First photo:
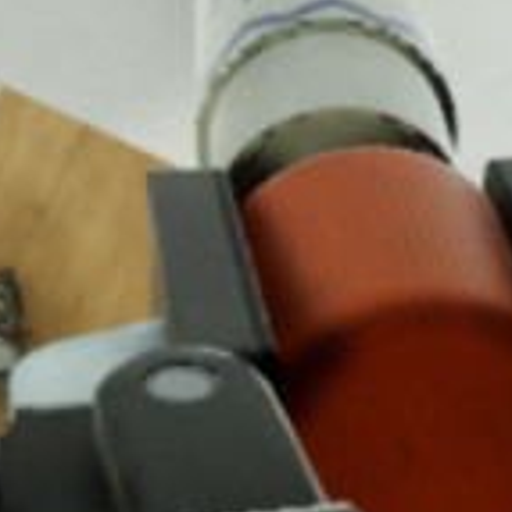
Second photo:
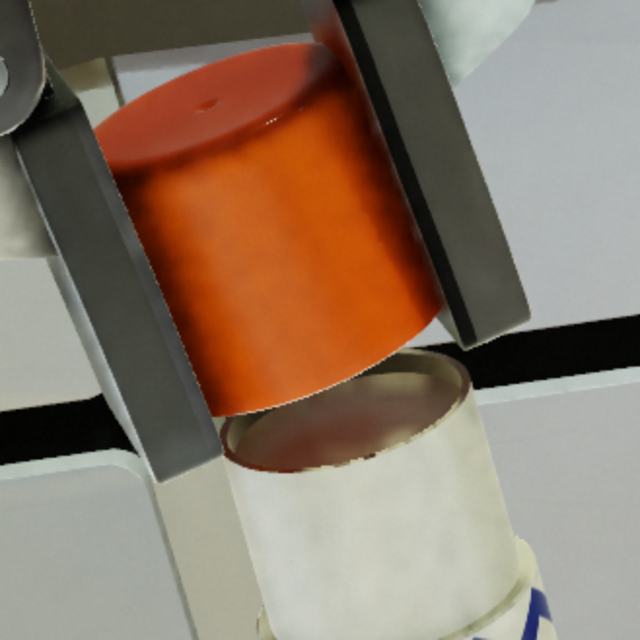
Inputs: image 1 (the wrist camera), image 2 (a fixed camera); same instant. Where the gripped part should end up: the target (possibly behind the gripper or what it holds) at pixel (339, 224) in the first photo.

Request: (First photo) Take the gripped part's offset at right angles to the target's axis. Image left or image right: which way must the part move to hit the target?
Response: Image left
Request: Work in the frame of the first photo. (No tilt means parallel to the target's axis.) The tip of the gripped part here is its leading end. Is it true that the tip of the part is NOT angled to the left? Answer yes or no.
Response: no
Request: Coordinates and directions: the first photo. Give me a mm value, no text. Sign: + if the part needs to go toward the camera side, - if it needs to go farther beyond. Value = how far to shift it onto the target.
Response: 2.4
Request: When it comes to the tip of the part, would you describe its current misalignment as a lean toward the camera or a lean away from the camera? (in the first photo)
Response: Toward
